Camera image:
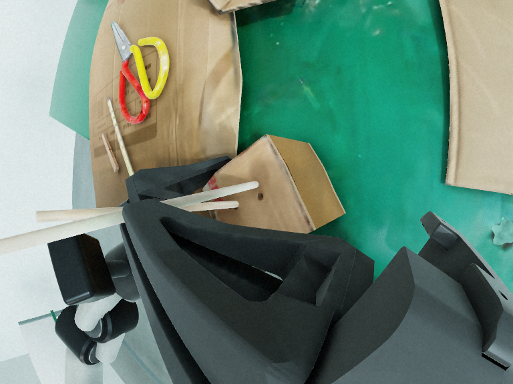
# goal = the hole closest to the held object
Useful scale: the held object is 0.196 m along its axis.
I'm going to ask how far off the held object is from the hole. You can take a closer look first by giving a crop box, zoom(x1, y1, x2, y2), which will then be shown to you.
zoom(180, 130, 280, 230)
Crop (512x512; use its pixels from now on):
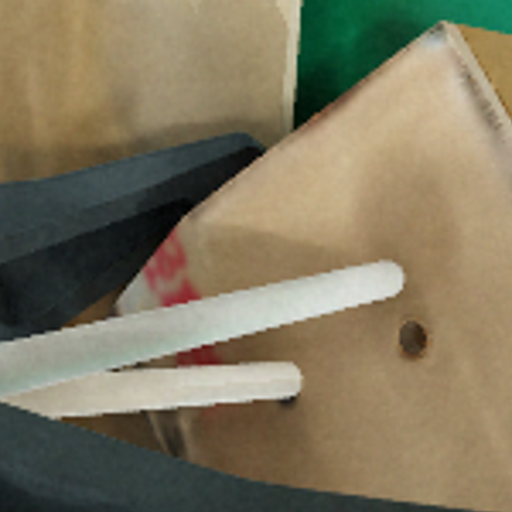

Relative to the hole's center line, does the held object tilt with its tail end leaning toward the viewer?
Yes

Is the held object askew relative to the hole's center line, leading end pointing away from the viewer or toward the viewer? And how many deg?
Away, 5 degrees

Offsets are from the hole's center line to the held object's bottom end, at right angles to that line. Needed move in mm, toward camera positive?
2 mm

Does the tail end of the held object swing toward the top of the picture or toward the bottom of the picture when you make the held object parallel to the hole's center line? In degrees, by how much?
Up, 4 degrees

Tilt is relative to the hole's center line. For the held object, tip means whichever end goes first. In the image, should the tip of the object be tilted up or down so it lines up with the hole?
down

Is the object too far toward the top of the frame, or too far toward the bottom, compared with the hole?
Too far toward the top
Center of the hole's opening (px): [412, 337]
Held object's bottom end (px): [390, 277]
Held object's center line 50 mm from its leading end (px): [158, 332]
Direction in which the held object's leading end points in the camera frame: [0.47, -0.14, 0.87]

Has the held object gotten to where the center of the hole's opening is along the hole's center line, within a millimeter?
Yes
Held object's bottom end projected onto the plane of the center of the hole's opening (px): [393, 277]
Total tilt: 6 degrees
